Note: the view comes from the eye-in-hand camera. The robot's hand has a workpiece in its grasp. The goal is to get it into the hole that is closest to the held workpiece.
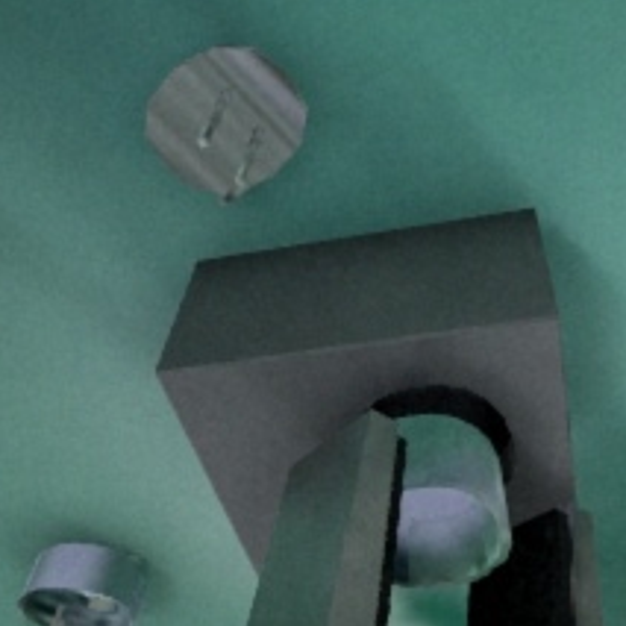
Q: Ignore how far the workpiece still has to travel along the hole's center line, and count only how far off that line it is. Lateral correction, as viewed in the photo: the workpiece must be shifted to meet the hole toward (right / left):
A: Right
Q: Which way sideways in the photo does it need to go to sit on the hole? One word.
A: right
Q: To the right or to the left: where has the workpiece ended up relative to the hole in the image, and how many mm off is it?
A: To the left, 1.5 mm
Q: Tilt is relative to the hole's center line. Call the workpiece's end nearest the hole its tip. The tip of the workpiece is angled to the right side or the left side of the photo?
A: It is angled to the left side.
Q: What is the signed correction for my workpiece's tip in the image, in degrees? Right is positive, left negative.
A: 2.2°
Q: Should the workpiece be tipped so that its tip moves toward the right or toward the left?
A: Its tip should move toward the right.
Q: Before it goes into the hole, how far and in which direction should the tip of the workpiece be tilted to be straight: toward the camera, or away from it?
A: 3.6° away from the camera
